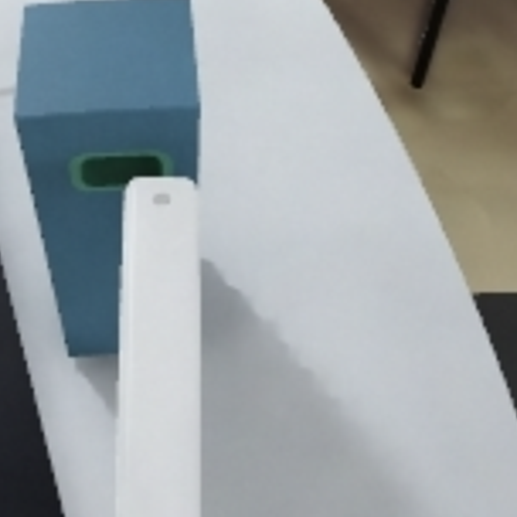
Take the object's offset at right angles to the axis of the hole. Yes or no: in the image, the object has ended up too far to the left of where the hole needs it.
No
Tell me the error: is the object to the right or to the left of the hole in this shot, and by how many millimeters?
To the right, 7 millimeters
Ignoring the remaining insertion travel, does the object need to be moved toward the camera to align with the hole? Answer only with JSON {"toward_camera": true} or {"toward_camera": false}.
{"toward_camera": false}
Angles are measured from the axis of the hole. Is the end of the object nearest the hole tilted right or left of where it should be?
right
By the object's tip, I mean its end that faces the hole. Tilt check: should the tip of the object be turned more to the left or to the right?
left
